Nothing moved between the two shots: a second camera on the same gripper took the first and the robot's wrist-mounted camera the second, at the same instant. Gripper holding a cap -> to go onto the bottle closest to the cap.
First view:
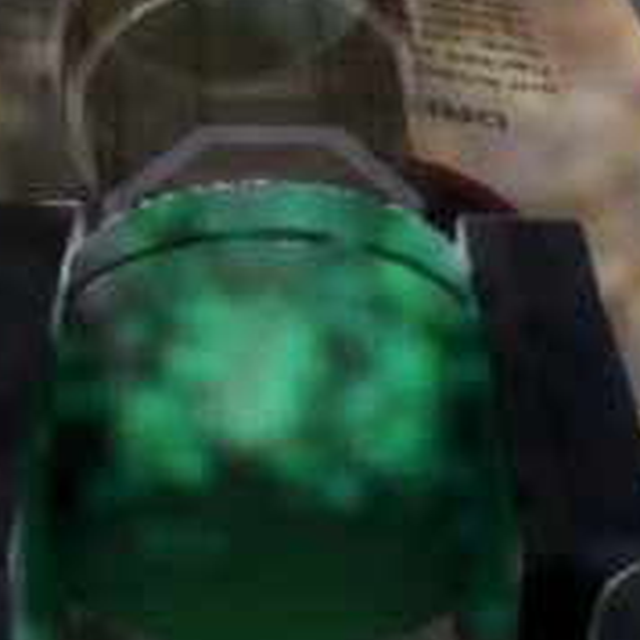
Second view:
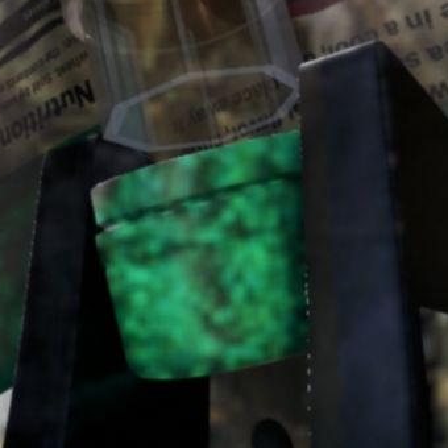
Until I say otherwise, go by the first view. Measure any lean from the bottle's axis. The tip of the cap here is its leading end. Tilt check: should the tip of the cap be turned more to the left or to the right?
left
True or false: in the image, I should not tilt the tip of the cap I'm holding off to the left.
False
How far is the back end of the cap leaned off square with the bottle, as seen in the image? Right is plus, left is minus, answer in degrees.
-7°
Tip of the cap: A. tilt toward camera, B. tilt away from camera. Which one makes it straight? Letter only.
B
